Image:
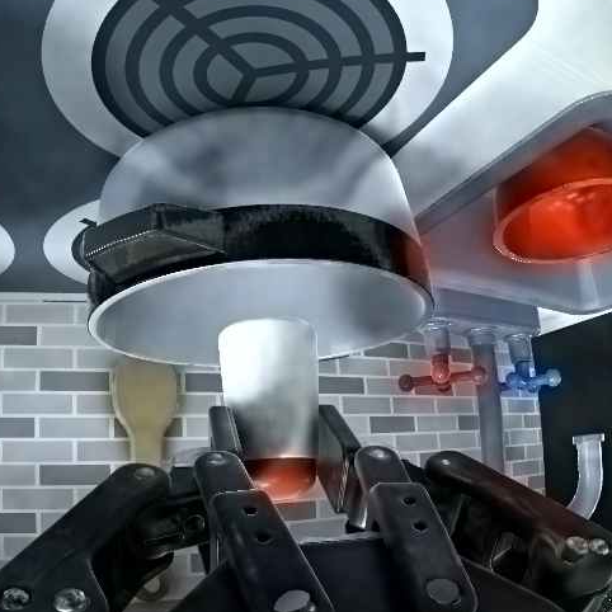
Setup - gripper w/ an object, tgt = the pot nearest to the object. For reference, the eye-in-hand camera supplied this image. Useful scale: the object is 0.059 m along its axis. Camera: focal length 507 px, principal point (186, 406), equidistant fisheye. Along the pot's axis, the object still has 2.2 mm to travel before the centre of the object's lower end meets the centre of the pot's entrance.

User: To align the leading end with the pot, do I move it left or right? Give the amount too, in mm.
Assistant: Left, 2 mm
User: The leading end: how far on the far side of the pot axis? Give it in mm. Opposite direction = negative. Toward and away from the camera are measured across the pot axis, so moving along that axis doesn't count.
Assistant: -5
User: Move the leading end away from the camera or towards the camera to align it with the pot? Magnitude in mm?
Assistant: Away, 5 mm
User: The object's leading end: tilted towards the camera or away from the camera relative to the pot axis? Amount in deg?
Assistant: Away, 4.1°
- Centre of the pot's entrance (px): (261, 330)
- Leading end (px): (267, 332)
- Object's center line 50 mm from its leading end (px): (275, 476)
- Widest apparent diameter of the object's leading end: 96 px
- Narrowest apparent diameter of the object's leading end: 33 px
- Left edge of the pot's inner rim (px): (104, 342)
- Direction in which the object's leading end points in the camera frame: [-0.02, -0.98, 0.21]
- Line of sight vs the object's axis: 70.1°
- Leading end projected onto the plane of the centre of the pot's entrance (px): (266, 326)
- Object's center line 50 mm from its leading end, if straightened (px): (275, 476)
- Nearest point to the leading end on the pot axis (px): (262, 336)
